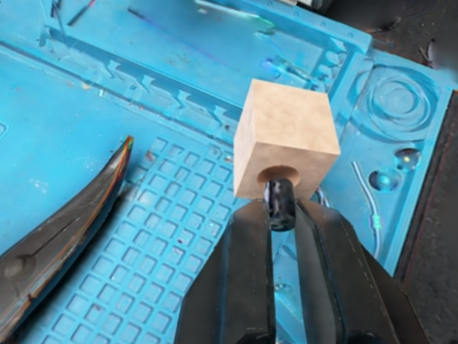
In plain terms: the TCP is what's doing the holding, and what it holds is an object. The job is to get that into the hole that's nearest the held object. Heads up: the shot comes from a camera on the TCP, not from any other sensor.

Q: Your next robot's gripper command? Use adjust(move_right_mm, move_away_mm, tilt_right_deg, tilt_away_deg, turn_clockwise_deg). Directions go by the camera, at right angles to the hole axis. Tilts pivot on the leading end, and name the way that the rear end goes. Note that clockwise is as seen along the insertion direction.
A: adjust(0.2, 0.0, 0, 3, 0)

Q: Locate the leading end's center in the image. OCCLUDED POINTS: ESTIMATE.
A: (278, 187)

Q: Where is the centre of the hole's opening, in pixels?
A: (278, 179)

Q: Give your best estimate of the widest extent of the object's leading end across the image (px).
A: 30 px

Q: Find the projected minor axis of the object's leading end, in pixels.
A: 19 px

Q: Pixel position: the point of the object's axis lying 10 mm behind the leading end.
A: (281, 216)

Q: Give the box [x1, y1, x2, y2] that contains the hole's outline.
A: [257, 165, 300, 191]

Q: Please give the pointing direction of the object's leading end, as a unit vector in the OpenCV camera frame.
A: [-0.04, -0.77, 0.63]

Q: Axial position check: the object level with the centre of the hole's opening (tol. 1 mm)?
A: no

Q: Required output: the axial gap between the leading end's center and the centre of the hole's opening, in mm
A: 3.0 mm

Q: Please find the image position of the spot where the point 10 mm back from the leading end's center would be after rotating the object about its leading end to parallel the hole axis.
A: (281, 217)

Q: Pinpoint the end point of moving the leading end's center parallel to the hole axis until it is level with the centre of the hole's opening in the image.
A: (278, 179)

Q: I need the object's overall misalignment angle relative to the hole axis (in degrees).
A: 3 degrees
